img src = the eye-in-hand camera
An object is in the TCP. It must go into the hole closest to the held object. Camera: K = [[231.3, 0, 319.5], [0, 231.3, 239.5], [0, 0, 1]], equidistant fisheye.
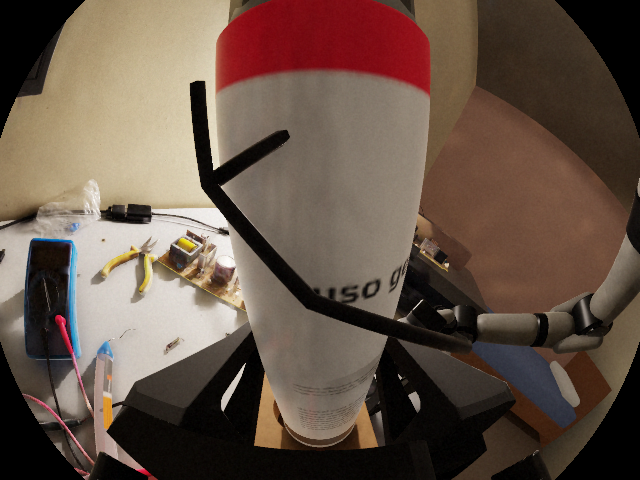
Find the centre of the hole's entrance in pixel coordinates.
(308, 406)
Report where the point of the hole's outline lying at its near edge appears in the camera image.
(307, 436)
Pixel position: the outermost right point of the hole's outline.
(344, 406)
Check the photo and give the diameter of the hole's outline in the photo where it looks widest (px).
71
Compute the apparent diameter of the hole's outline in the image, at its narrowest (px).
56
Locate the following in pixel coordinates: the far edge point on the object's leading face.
(319, 385)
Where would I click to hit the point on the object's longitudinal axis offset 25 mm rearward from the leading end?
(319, 403)
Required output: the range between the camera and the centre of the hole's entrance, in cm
19.6 cm
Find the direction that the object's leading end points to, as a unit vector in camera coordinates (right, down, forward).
[-0.01, 0.89, 0.46]
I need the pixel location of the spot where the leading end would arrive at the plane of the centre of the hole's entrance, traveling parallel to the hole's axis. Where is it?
(319, 417)
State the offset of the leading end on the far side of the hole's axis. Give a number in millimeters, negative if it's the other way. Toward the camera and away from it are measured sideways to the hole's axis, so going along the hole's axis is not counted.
-10
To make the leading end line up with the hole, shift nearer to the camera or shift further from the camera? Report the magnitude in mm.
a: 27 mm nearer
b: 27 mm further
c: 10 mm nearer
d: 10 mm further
d
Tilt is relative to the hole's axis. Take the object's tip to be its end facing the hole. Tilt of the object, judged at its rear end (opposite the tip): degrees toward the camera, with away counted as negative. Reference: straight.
9°
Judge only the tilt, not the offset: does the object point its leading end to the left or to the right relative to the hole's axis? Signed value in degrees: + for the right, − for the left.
1
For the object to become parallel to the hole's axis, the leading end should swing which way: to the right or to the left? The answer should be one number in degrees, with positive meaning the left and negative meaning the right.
1
